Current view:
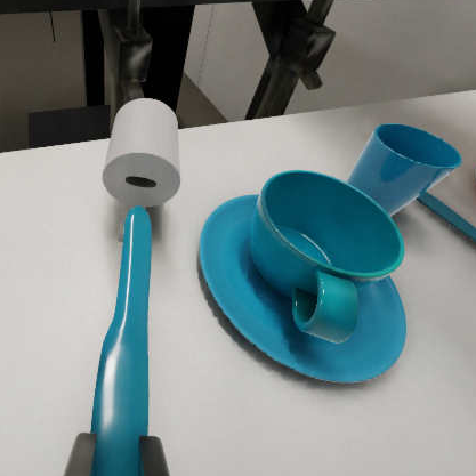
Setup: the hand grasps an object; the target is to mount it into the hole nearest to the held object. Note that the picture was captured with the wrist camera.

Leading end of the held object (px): (138, 207)
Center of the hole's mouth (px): (140, 182)
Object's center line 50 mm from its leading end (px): (130, 334)
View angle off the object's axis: 59°
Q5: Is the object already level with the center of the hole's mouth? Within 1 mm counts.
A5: No
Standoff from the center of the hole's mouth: 10.5 mm
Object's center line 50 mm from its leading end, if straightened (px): (128, 328)
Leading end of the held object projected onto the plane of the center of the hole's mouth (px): (140, 189)
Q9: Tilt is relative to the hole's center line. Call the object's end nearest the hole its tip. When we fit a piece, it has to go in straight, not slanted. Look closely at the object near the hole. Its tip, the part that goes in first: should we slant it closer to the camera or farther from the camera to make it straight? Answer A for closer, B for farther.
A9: B
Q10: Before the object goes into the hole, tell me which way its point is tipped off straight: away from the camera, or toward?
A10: Toward
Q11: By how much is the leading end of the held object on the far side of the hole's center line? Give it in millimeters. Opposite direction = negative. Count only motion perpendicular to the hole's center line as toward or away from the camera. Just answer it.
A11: 5.4
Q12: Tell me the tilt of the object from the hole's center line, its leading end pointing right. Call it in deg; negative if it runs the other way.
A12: -1
